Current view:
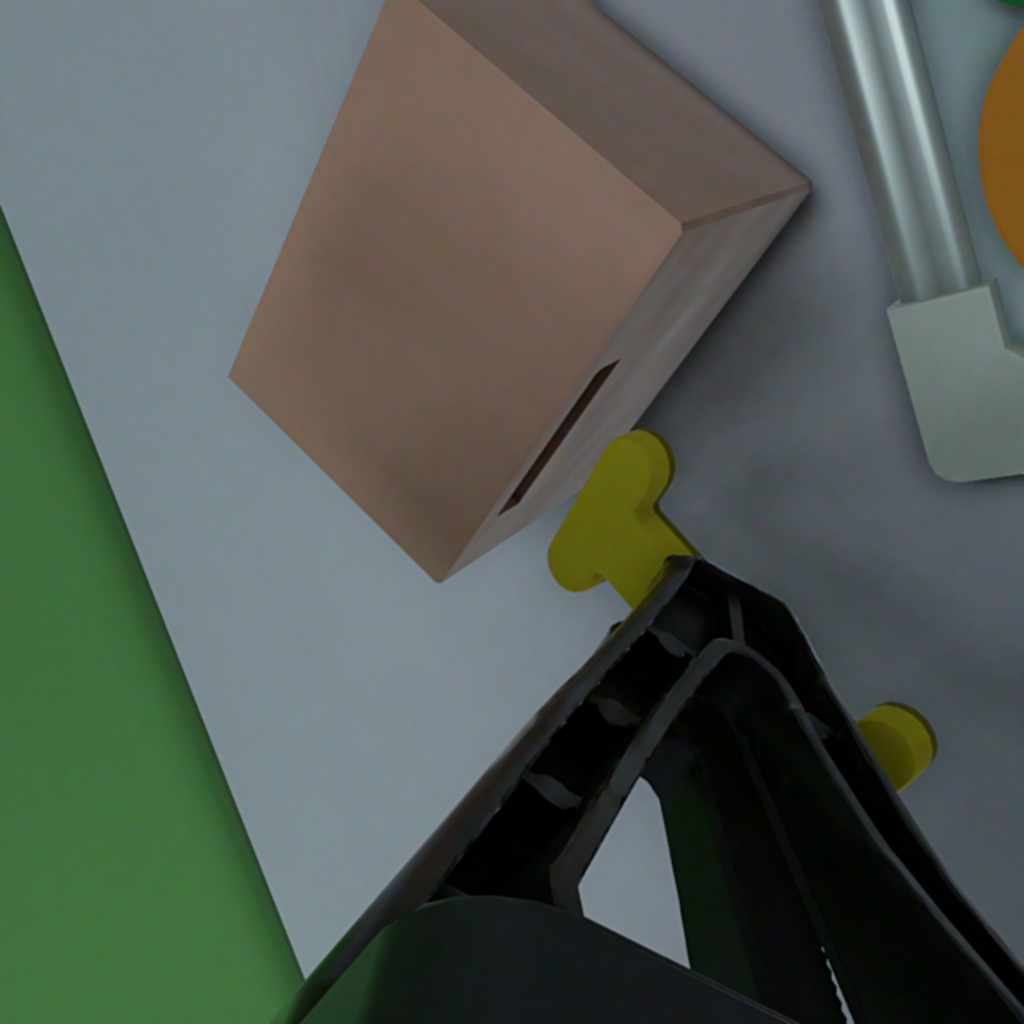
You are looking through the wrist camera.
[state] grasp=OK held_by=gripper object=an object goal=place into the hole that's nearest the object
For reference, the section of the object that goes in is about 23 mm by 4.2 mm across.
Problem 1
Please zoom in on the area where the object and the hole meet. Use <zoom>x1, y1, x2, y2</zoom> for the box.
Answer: <zoom>410, 250, 760, 600</zoom>
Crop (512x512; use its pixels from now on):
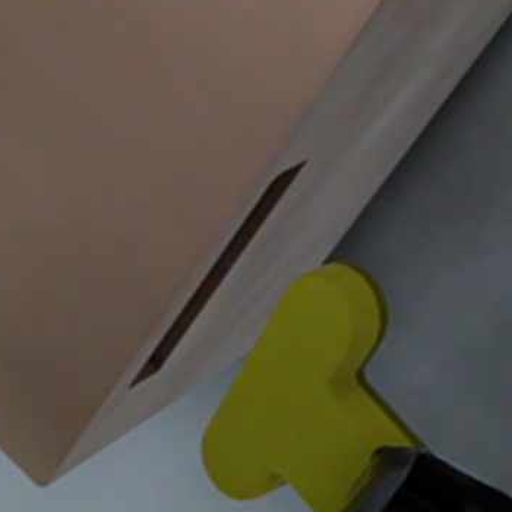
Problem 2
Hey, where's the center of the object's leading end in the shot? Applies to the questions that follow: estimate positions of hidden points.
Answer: (256, 351)
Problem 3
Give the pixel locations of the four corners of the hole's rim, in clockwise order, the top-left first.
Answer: (275, 175), (309, 158), (158, 370), (124, 392)
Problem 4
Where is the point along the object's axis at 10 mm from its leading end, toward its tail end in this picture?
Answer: (341, 446)
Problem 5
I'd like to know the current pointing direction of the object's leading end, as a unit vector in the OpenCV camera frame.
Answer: [-0.60, -0.71, 0.36]
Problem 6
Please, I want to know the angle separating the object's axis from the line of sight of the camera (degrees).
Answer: 71°
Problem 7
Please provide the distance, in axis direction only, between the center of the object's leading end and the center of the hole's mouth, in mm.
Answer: 6.5 mm
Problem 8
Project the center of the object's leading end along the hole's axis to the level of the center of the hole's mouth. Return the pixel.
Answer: (195, 294)
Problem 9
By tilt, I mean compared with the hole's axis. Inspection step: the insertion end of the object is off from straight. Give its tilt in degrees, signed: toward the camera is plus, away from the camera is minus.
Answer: -10°
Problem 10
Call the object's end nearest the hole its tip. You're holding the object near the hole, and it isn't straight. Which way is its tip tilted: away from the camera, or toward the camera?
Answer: away
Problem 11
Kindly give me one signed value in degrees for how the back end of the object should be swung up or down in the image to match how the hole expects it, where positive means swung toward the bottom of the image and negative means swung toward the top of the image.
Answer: -5°
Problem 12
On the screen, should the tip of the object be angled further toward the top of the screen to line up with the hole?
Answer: No
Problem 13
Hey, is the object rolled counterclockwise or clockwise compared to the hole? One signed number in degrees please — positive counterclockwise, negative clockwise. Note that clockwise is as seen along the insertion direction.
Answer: 7
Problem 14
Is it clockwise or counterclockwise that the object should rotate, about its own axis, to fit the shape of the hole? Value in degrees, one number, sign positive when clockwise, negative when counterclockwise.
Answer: 7
